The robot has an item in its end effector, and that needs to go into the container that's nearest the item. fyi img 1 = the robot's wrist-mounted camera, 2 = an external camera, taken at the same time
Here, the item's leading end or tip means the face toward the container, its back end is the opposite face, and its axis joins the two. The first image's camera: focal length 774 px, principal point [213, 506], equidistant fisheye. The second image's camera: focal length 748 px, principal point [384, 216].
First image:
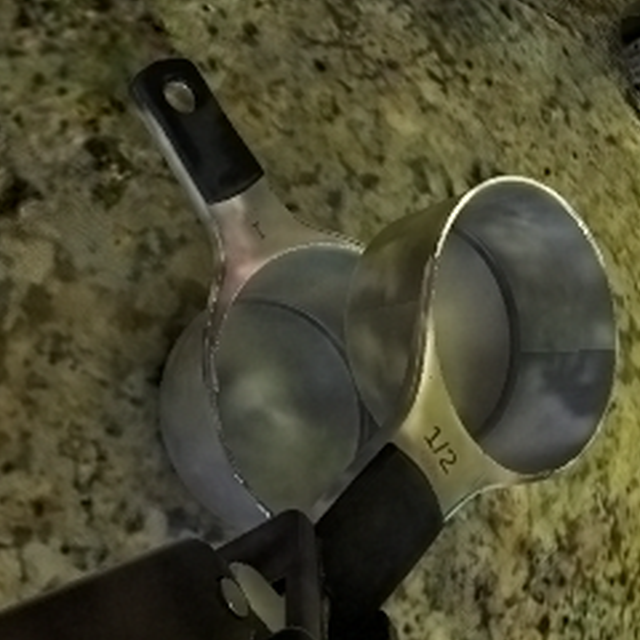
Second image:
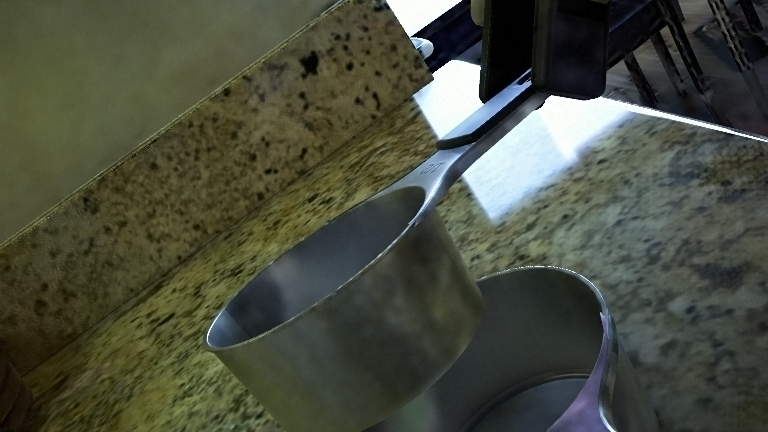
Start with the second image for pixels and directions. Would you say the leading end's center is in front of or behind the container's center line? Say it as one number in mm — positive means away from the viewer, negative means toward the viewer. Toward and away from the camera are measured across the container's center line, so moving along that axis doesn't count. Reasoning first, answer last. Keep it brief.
The second image: leading end at [385, 360], container at [468, 365]
The first image: leading end at [436, 335], container at [352, 391]
Let g be the gap along the axis, d the offset away from the second image's camera, and s the offset to the right in the second image
s ≈ -18.0 mm
In the second image it looks 14.3 mm out along the axis: 0.83 g + 0.56 d + 0.03 s = 14.3
In the first image it looks -9.1 mm across the axis (down is positive): 0.97 d + 0.25 s = -9.1
Solving: g = 21.1 mm, d = -4.7 mm
Answer: -4.7

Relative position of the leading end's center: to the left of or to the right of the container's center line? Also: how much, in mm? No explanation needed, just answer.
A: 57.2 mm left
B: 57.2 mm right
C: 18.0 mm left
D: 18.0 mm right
C

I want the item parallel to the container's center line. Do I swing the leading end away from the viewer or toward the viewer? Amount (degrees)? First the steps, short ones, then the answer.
If it were straight, the item would be seen about 60° from end-on
It's seen about 68° from end-on
Its back end leans 68 - 60 = 8° away from the viewer, so its leading end points toward the viewer
Answer: away, 8 degrees
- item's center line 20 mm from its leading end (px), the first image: [492, 330]
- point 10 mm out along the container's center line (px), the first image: [374, 385]
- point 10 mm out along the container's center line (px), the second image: [451, 342]
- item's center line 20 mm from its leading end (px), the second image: [345, 304]
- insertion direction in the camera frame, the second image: [0.54, 0.76, 0.36]
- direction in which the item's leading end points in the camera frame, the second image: [0.54, 0.81, 0.23]
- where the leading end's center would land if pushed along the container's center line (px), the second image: [425, 411]
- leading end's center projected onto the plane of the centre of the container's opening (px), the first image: [387, 349]

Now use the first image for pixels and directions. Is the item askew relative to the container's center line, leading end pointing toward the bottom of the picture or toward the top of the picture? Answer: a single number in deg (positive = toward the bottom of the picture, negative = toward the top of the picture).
-8

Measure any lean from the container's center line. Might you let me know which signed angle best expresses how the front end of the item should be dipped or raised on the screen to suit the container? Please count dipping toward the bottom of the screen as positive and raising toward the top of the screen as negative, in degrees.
+8°
